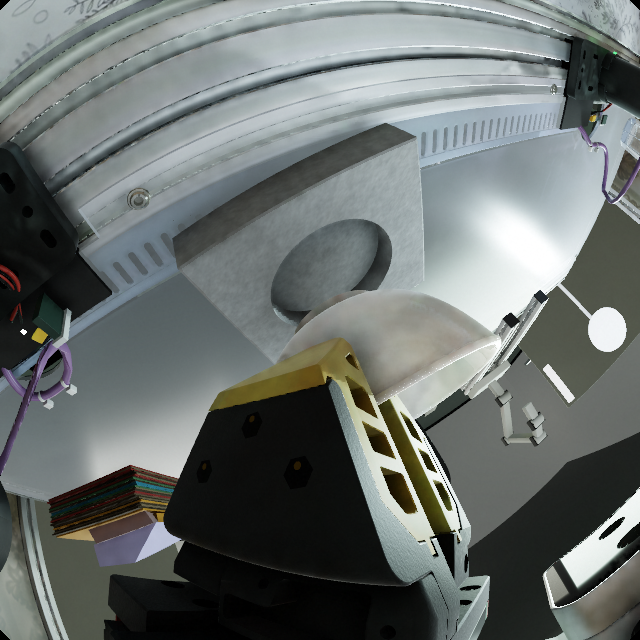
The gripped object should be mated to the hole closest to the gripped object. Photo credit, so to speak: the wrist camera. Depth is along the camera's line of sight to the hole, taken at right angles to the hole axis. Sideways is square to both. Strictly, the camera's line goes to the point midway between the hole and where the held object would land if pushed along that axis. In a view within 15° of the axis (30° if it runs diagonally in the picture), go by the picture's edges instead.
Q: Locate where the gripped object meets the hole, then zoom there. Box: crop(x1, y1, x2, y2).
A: crop(130, 100, 510, 480)
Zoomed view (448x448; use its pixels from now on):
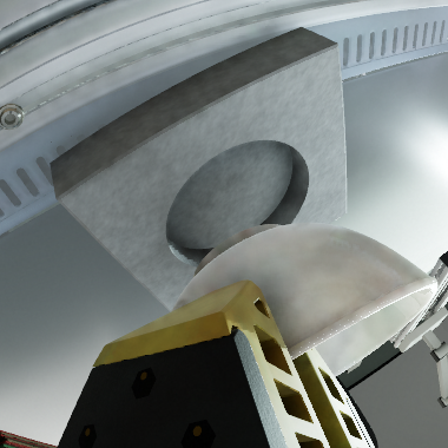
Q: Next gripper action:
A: Tilt the gripped object's back end 3° right and 4° toward the camera, pivoting on its leading end. Shift the gripped object 14.0 mm right and 14.1 mm away from the camera. Then guide it straight in.
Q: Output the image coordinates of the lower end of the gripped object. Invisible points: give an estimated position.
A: x=244, y=262
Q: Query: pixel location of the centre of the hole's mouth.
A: x=242, y=211
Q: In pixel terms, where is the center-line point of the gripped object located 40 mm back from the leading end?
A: x=288, y=339
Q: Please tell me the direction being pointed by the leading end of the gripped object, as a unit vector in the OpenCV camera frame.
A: [-0.42, -0.76, 0.49]
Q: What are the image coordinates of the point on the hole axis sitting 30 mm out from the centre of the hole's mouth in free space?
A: x=272, y=249
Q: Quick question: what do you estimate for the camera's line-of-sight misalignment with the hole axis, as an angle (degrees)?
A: 51°
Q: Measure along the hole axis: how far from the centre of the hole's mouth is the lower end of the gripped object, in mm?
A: 35.5 mm
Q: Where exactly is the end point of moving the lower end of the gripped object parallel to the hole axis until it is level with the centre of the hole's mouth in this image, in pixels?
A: x=210, y=212
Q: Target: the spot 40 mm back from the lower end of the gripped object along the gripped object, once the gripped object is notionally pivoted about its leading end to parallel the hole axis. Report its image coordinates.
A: x=292, y=334
